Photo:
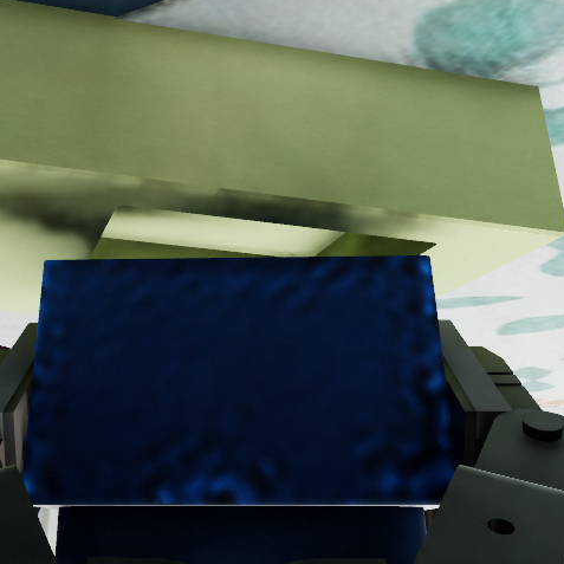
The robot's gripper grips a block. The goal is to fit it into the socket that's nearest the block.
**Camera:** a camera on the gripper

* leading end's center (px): (237, 306)
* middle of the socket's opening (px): (234, 273)
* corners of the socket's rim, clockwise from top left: (117, 204), (439, 243), (312, 319), (69, 297)
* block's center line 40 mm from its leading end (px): (241, 535)
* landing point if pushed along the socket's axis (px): (237, 249)
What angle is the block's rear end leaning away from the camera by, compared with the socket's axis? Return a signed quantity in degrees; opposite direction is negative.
1
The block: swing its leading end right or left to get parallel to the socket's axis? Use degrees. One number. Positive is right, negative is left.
1
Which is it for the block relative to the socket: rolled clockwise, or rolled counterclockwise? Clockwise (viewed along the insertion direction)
counterclockwise
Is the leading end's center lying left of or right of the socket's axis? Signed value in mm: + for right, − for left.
0.7
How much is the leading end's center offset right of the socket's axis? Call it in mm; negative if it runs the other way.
0.7
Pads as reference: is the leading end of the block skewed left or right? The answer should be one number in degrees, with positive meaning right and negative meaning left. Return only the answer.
0
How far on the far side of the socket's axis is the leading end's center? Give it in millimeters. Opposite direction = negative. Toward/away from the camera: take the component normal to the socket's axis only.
-16.5
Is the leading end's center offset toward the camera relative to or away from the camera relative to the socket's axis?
toward
